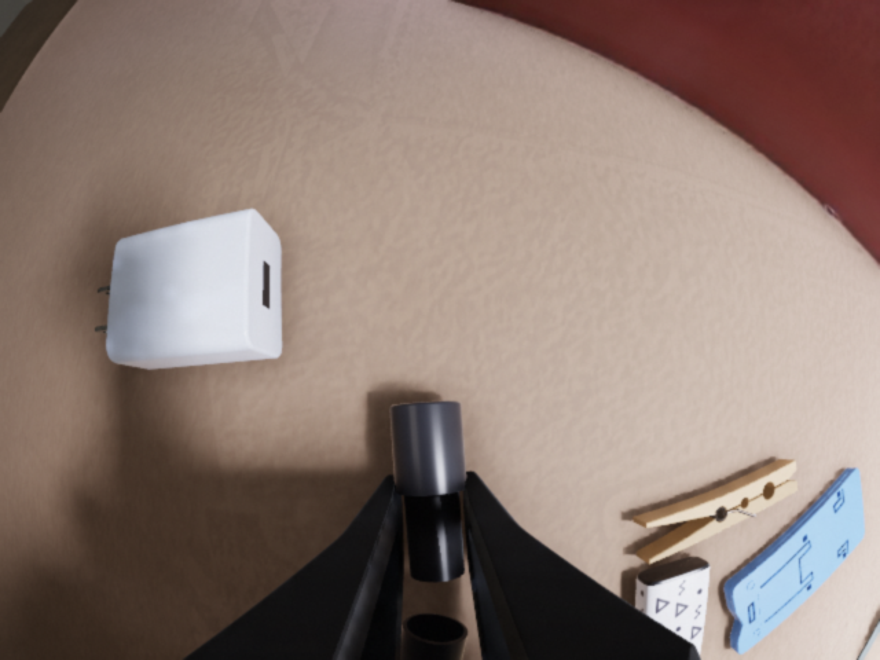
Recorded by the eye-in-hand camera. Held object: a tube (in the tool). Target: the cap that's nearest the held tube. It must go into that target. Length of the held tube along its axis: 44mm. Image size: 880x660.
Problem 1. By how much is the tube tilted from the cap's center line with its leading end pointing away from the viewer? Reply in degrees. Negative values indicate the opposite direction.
-1

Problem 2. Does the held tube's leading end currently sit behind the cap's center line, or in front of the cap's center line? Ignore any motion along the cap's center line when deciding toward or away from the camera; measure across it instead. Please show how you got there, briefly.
Leading end at (437,572), cap at (435,627)
Gap along the axis ≈ 18.1 mm
Pushed straight in, it lands at (427,630)
Its miss has a component of 4.8 px toward the viewer
Scale that way ≈ 1.76 px/mm
Offset = 4.8 / 1.76 = 2.7 mm
Answer: In front
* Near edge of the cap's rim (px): (433,641)
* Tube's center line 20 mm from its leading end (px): (431,498)
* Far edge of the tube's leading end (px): (439,564)
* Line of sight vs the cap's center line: 60 deg
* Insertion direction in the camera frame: [-0.15, 0.97, -0.18]
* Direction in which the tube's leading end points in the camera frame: [0.07, 0.97, -0.22]
